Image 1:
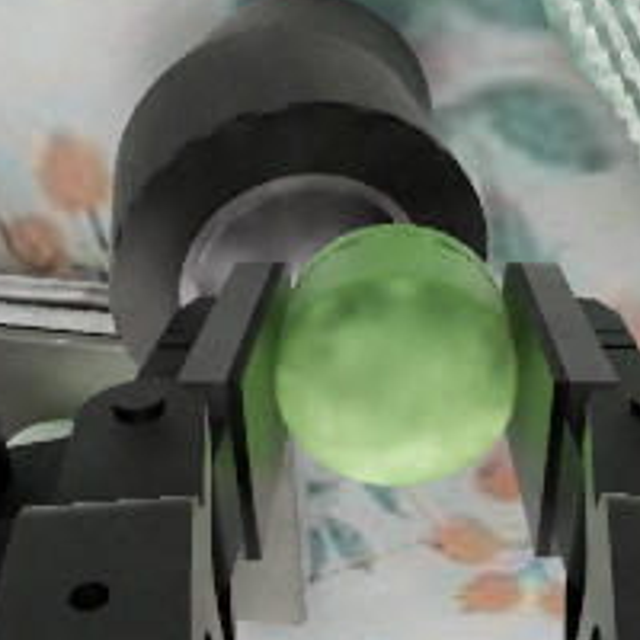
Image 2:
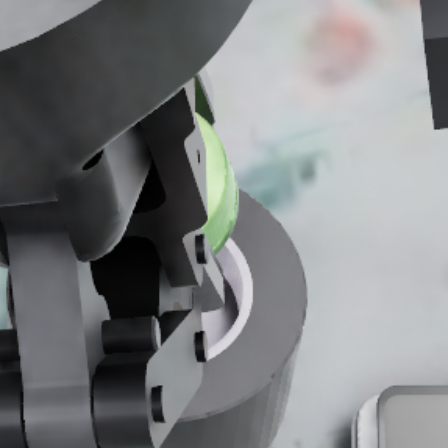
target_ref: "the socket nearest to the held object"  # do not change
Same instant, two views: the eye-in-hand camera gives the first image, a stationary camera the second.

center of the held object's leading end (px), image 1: (395, 328)
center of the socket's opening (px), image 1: (304, 286)
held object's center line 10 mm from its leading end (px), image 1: (396, 363)
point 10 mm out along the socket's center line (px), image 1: (316, 326)
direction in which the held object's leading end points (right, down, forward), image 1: [-0.11, -0.48, 0.87]
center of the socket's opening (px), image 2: (157, 287)
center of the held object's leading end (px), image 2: (158, 203)
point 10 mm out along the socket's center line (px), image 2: (159, 259)
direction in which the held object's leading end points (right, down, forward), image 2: [0.17, 0.32, 0.93]
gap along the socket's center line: 13 mm
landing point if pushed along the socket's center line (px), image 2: (155, 240)
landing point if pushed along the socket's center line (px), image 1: (374, 277)
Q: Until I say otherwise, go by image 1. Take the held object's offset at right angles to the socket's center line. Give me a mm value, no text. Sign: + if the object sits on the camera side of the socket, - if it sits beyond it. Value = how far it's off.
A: -3
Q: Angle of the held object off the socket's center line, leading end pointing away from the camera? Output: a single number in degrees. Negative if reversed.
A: 15
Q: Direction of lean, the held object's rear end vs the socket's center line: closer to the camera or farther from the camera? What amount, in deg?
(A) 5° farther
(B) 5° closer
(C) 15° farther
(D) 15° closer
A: D
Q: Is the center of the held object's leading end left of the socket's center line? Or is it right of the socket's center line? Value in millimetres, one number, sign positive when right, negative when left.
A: 10
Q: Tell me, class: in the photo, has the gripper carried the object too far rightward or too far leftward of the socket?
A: It has carried it too far rightward.
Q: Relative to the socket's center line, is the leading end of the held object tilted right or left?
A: right
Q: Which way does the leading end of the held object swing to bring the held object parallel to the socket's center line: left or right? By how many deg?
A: 11° left
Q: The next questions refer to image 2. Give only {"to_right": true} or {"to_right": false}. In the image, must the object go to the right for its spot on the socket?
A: {"to_right": true}
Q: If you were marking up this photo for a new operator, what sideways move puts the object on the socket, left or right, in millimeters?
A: Right, 1 mm
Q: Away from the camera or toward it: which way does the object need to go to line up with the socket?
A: toward
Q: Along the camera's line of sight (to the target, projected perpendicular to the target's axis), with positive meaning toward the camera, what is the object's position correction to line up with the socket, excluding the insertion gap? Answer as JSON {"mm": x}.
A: {"mm": 10}
